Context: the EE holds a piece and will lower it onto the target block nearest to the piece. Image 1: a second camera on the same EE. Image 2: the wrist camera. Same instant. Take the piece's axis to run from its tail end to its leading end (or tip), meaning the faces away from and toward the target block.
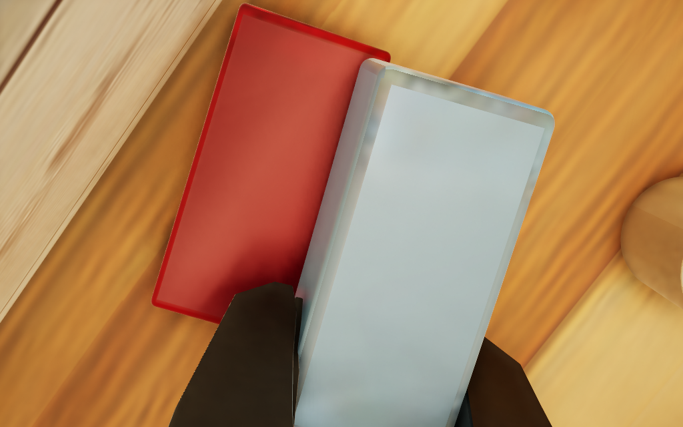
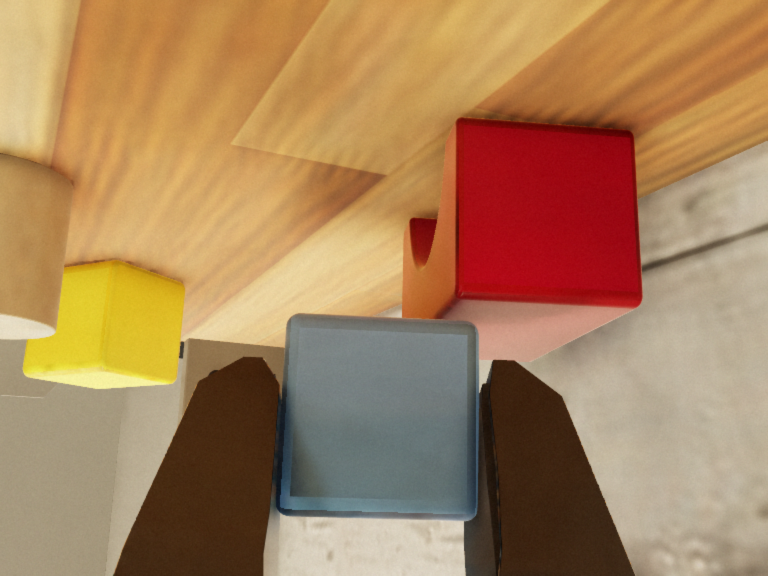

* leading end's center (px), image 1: [389, 232]
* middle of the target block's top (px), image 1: [268, 184]
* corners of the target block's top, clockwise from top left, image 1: [238, 2], [394, 56], [295, 349], [146, 307]
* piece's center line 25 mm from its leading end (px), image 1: [411, 272]
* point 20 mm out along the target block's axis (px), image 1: [267, 206]
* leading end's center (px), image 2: [372, 350]
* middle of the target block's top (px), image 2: [501, 337]
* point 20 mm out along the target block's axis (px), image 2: [502, 447]
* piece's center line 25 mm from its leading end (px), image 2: [367, 494]
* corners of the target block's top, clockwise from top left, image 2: [455, 295], [647, 305], [532, 365], [399, 359]
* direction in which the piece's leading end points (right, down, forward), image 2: [0.03, -0.97, 0.26]
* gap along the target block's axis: 4 mm
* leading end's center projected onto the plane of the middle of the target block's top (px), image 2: [372, 330]
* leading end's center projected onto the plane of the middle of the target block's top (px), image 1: [386, 228]

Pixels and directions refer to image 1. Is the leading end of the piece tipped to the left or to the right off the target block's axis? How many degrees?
0°

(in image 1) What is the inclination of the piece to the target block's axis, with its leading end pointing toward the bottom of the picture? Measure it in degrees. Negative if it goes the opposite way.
0

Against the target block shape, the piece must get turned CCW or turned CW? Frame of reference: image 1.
CW

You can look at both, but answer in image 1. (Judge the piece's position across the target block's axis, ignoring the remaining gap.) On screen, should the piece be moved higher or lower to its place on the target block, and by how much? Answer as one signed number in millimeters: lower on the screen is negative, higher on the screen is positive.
+9 mm

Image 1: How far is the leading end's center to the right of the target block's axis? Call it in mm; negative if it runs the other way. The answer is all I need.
22

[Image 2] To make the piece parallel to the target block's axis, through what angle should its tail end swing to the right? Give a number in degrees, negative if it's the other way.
0
